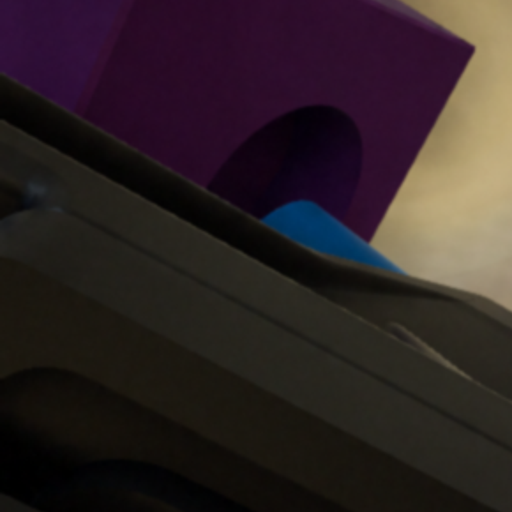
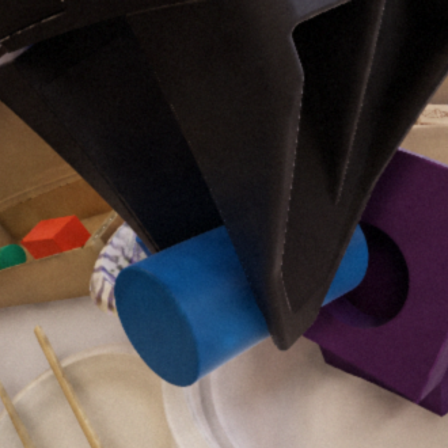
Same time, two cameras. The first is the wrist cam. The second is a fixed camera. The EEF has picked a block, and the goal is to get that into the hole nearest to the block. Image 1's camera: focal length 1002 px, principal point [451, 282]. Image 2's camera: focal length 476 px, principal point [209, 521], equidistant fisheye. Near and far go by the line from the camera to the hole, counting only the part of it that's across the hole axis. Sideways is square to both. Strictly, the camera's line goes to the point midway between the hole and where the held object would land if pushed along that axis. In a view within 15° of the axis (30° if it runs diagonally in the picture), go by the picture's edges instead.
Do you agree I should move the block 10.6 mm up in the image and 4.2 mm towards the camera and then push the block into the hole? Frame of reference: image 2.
Not yet. That move goes the wrong way. Swing the block's tail end 7° up in the image and 10° towards the camera, pivoting on its leading end. Move the block 10.6 mm down in the image and 4.2 mm towards the camera. Then slide it straight in.
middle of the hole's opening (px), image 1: [278, 210]
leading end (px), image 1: [243, 289]
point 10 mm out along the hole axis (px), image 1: [330, 249]
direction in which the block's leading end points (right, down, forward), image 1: [-0.79, -0.60, 0.17]
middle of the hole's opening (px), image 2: [356, 275]
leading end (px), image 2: [324, 245]
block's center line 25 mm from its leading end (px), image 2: [263, 272]
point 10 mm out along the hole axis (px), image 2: [339, 280]
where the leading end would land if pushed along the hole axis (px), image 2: [333, 243]
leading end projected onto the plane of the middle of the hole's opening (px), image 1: [218, 268]

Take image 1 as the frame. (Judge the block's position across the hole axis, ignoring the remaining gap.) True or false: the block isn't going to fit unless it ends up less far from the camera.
False

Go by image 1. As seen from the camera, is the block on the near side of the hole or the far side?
near
